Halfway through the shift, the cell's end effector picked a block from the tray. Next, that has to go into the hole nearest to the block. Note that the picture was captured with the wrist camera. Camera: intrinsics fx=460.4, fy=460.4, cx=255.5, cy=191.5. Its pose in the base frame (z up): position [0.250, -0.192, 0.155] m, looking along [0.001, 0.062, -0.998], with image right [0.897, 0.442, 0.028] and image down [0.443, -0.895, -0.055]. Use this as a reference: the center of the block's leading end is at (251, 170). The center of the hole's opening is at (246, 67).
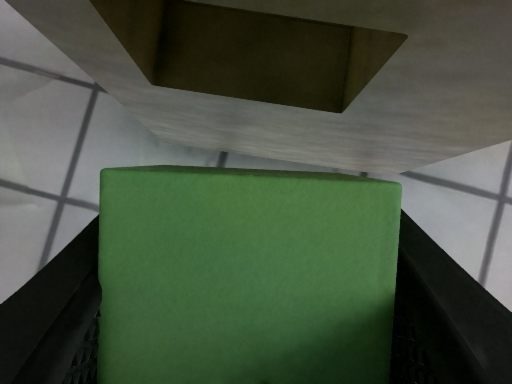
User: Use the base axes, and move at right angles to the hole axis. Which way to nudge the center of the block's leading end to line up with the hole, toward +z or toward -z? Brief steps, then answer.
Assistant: Move to the right ≈ -2.9 mm, along [0.95, 0.31, -0.02]
Move further from the camera ≈ -3.8 mm, along [-0.02, -0.01, -1.00]
z: -2.9 × -0.02 + -3.8 × -1.0 = 3.9 mm
So: +z

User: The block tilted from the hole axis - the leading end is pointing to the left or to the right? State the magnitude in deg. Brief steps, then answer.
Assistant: Leading end at (251, 170)
30 mm back along its center line: (242, 368)
If it were straight, that would be at (221, 377)
The difference has a component of 20.5 px to the right
At about 6.78 px/mm, that's 20.5 / 6.78 = 3.0 mm
Its back end leans asin(3.0 / 30) = 6° that way, so its leading end points to the left
So: Left, 6°

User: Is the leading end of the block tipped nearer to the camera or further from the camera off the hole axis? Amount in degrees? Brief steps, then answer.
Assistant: If it were straight, the block would be seen about 84° from end-on
It's seen about 91° from end-on
Its back end leans 91 - 84 = 7° further from the camera, so its leading end points nearer to the camera
So: Nearer, 7°

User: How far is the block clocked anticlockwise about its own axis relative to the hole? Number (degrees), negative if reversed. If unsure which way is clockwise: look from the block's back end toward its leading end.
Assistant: -1

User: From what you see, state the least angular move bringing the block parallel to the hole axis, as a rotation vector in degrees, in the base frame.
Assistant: [-7, -2, -6]

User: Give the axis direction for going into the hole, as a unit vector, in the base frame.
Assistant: [-0.31, 0.95, 0.00]

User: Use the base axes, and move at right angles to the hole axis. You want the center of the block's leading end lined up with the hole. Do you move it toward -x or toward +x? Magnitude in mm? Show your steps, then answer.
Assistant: Move to the right ≈ -2.9 mm, along [0.95, 0.31, -0.02]
Move further from the camera ≈ -3.8 mm, along [-0.02, -0.01, -1.00]
x: -2.9 × 0.95 + -3.8 × -0.02 = -2.7 mm
So: -x, 2.7 mm

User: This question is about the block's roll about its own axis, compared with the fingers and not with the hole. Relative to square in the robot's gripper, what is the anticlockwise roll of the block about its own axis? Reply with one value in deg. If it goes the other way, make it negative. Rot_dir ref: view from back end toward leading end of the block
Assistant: 1

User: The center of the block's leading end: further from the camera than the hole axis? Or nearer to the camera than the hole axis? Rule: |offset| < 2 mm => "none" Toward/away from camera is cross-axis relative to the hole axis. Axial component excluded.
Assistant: Further

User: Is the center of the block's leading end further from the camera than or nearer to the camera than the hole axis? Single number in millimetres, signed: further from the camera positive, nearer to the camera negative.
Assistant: 3.8
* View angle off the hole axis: 72°
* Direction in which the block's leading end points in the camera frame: [0.05, -1.00, -0.07]
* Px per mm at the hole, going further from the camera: 2.3
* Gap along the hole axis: 14.0 mm
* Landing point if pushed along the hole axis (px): (264, 78)
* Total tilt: 9°
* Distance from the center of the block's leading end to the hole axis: 4.8 mm
